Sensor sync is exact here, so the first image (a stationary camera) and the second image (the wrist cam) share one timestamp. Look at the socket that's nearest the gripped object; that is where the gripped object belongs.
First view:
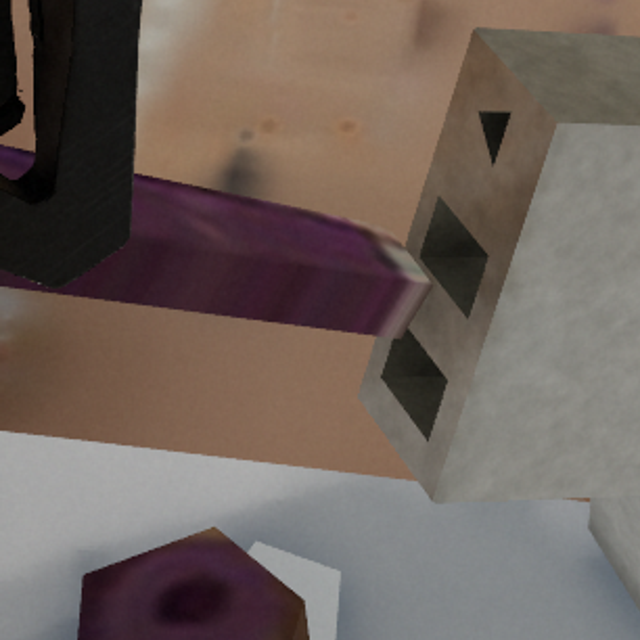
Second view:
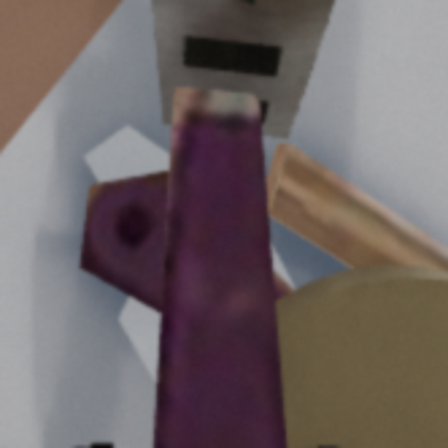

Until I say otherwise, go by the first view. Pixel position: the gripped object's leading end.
(396, 282)
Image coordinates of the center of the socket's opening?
(453, 256)
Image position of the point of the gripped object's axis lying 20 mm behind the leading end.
(283, 263)
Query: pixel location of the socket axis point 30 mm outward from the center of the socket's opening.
(252, 254)
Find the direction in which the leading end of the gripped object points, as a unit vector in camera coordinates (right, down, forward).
[0.68, 0.17, 0.72]
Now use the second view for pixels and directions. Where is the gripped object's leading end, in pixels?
(214, 105)
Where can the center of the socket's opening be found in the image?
(230, 56)
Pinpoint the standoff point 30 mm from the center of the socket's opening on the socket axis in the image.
(206, 236)
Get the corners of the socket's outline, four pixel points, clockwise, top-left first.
(182, 35), (283, 47), (276, 76), (182, 65)
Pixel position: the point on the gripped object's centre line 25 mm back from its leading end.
(214, 240)
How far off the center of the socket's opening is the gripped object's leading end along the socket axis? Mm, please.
6.3 mm
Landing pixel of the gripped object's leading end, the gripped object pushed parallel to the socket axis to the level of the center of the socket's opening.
(218, 71)
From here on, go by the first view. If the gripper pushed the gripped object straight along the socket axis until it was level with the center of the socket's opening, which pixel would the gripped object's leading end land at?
(437, 283)
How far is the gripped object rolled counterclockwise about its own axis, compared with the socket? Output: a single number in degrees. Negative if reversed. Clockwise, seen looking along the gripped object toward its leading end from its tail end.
-3
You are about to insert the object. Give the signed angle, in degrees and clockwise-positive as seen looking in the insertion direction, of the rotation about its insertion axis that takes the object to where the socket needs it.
-3°
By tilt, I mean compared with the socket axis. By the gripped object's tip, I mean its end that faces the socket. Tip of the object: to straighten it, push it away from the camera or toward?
Toward
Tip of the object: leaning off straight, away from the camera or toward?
Away
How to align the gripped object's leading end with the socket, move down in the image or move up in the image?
Up
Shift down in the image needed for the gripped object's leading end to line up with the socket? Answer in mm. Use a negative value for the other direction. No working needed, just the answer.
-3.6
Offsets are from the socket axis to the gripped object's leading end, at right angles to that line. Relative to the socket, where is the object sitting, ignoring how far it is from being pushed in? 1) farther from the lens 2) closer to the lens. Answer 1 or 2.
1
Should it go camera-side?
Yes.
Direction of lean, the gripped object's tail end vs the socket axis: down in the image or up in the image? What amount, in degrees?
7° up
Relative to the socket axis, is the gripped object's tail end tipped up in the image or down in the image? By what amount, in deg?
7° up
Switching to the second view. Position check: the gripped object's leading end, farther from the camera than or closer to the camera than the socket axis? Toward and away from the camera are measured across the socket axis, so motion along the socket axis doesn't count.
Farther
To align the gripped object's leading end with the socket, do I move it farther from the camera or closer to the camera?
Closer
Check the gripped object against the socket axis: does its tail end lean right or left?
Right
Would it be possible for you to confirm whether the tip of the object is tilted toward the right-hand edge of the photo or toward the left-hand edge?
It is tilted toward the left-hand edge.
